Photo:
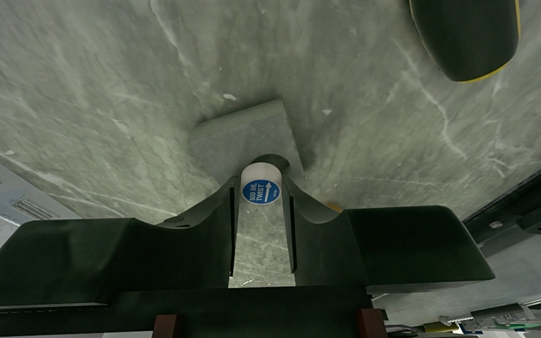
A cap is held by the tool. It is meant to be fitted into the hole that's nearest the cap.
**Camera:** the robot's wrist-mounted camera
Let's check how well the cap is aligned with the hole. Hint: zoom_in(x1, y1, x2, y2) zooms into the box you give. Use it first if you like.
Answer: zoom_in(200, 130, 310, 240)
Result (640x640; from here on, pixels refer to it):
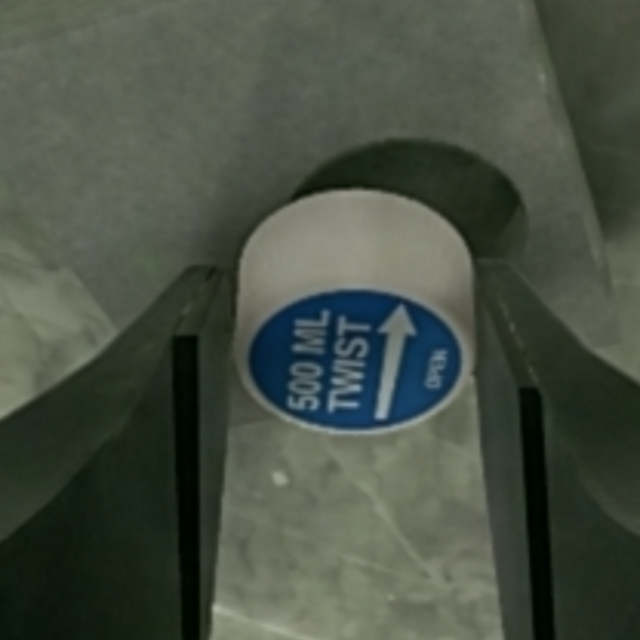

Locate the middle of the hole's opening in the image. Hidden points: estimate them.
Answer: (406, 234)

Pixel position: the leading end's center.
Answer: (356, 276)

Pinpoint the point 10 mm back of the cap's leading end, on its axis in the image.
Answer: (355, 334)

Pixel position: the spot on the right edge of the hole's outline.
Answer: (528, 234)

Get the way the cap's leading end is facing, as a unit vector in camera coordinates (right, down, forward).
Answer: [-0.02, -0.68, 0.74]

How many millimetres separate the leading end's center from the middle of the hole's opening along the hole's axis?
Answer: 2.6 mm

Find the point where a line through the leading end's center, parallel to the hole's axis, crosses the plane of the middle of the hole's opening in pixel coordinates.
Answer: (356, 262)

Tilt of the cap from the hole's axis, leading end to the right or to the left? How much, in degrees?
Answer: Left, 0.7 degrees

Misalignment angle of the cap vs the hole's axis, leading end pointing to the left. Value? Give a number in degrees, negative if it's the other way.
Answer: 0.7

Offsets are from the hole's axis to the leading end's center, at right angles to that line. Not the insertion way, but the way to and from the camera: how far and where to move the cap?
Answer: 5.1 mm closer to the camera

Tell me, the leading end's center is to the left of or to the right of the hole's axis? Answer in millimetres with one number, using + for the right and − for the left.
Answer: -6.4
